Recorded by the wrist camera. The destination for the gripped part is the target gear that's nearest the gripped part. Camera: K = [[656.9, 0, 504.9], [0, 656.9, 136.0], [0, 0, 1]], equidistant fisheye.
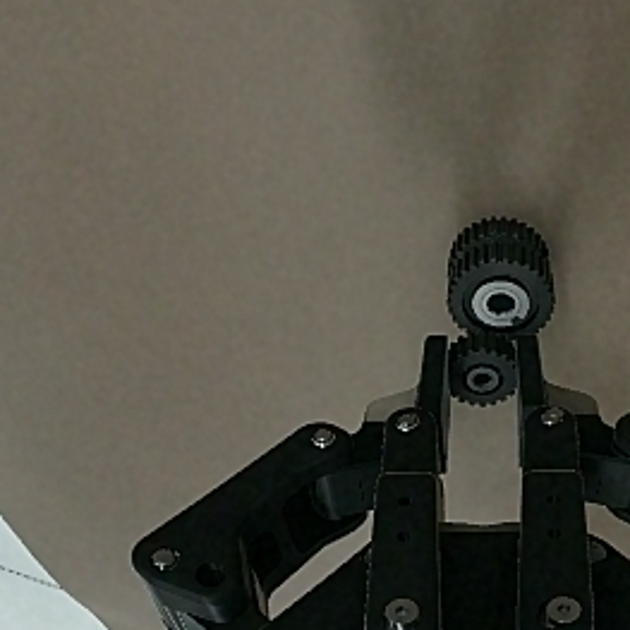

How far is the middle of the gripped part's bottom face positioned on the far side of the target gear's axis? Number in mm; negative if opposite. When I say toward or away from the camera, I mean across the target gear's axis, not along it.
13.6
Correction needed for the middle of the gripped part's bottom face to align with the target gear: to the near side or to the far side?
near side
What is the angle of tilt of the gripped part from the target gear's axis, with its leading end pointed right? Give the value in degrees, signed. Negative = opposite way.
-4
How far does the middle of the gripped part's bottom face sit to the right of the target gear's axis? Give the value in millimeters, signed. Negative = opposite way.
-5.0
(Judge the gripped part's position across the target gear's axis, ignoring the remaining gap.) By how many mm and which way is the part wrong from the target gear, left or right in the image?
5.0 mm left
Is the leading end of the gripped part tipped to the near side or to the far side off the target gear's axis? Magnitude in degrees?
far side, 4°
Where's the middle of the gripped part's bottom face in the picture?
[481, 359]
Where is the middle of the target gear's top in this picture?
[500, 304]
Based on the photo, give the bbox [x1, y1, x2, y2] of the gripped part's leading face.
[443, 329, 519, 387]
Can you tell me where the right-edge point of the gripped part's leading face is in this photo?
[519, 359]
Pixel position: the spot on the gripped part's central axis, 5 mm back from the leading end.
[482, 369]
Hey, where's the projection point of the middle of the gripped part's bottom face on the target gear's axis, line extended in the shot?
[500, 325]
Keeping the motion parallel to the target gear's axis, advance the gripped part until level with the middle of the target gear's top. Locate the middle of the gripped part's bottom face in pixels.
[482, 338]
